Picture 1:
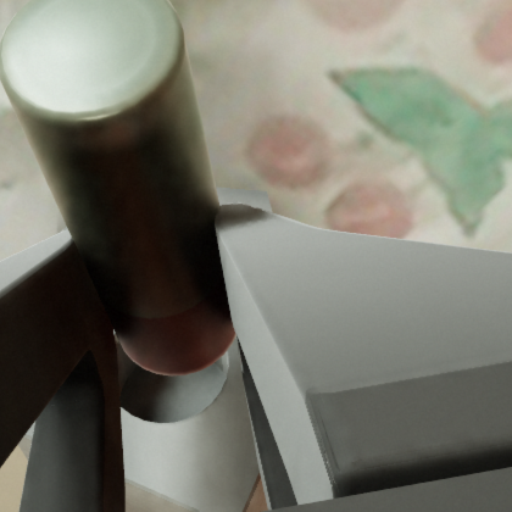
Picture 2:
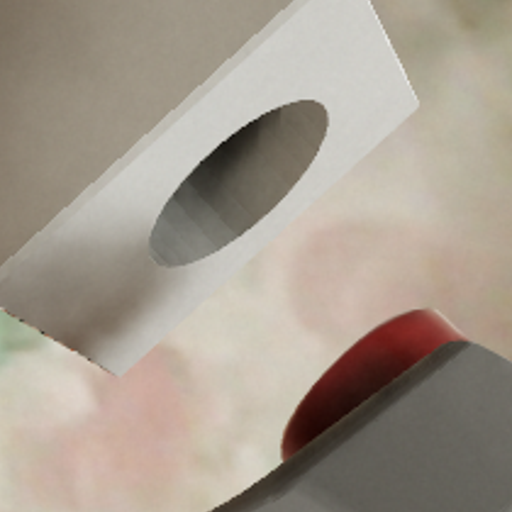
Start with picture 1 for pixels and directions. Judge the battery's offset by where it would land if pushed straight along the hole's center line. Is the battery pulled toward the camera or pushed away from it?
pulled

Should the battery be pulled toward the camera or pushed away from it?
pushed

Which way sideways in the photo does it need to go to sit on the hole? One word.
left

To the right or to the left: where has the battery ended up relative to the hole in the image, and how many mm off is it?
To the right, 3 mm

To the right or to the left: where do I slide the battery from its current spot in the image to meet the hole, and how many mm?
To the left, 3 mm

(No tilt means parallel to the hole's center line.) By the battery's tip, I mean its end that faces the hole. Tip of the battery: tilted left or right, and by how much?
Right by 3°
